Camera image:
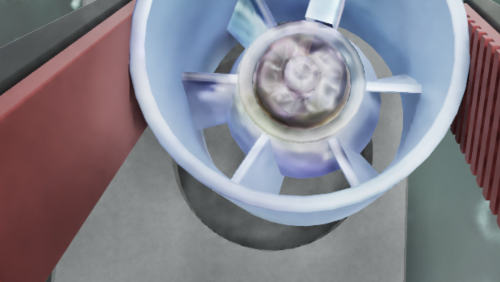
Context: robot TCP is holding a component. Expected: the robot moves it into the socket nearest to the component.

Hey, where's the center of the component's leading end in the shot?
[303, 115]
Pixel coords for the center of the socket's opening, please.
[273, 148]
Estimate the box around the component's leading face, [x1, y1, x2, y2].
[193, 12, 412, 225]
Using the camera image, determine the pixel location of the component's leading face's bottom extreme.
[302, 226]
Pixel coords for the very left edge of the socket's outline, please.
[171, 146]
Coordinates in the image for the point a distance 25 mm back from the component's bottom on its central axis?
[302, 89]
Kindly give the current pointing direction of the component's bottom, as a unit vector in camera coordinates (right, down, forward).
[-0.02, 0.17, 0.99]
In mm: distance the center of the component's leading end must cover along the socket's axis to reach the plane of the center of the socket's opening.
Hard to tell from nearly end-on: about 17 to 37 mm. A look from the side would settle it.
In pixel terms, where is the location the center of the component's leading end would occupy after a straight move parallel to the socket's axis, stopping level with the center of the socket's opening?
[295, 136]
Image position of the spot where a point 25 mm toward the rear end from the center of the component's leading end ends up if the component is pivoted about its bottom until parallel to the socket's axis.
[312, 91]
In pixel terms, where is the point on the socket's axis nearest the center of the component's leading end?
[277, 130]
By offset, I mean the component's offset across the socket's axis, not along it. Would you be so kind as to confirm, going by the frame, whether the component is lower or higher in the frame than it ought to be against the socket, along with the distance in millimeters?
Higher, 3.9 mm
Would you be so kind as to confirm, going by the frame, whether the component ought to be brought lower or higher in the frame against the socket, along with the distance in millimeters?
Lower, 3.9 mm
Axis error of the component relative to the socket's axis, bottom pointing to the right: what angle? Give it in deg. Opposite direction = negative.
5.1
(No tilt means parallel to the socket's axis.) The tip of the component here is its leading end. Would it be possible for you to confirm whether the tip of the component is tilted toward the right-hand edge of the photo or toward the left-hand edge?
It is tilted toward the right-hand edge.
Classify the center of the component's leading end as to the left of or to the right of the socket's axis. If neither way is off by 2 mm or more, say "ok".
right
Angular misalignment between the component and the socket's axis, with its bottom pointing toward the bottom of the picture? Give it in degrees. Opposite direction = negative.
1.1
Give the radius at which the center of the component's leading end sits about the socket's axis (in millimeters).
7.5 mm
